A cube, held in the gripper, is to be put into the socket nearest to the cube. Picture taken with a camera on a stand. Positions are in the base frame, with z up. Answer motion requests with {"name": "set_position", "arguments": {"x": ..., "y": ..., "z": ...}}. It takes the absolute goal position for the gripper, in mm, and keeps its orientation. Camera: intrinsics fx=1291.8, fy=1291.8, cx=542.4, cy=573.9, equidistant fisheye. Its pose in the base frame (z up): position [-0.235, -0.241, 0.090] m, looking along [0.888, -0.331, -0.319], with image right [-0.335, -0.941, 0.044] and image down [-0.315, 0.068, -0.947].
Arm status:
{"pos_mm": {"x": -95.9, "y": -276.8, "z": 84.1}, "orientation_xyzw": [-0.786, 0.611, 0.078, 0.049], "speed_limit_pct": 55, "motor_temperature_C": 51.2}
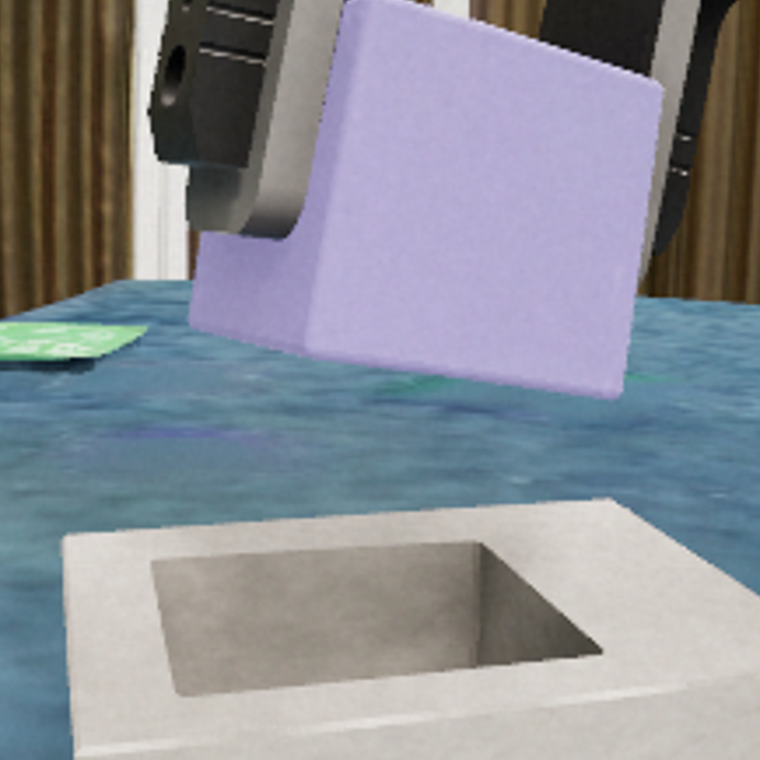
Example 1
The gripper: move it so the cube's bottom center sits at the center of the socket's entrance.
{"name": "set_position", "arguments": {"x": -102.9, "y": -270.9, "z": 58.4}}

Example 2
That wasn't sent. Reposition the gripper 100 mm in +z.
{"name": "set_position", "arguments": {"x": -95.9, "y": -276.8, "z": 184.1}}
